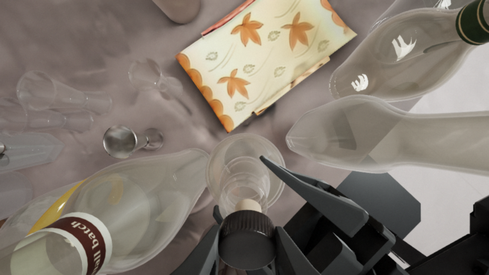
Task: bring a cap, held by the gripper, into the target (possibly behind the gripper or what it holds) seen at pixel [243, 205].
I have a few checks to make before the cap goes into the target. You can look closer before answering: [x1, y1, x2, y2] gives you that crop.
[190, 170, 290, 270]
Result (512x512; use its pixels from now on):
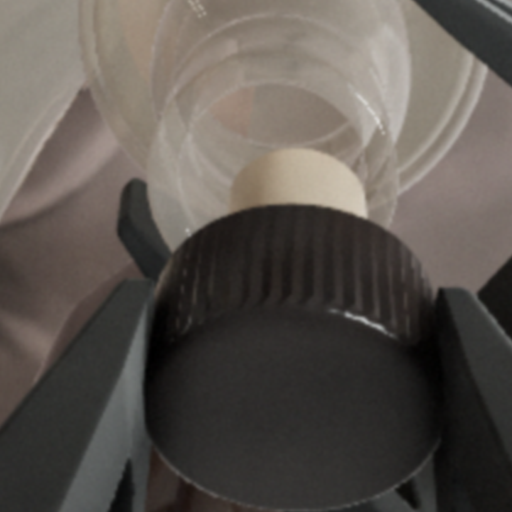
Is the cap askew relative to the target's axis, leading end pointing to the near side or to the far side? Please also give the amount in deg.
Near side, 24°
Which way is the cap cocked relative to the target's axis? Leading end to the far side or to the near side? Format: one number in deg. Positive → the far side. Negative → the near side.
-24
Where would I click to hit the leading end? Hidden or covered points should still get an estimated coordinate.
[296, 195]
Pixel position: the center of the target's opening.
[271, 179]
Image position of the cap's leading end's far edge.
[294, 245]
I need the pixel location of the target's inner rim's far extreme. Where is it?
[267, 275]
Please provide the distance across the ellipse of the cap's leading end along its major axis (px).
136 px
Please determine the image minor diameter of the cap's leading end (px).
102 px
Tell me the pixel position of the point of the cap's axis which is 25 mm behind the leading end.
[292, 396]
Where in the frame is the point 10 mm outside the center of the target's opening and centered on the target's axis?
[269, 212]
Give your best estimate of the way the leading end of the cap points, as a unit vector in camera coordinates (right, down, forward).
[0.03, -0.42, 0.91]
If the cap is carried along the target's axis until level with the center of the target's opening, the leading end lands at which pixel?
[297, 179]
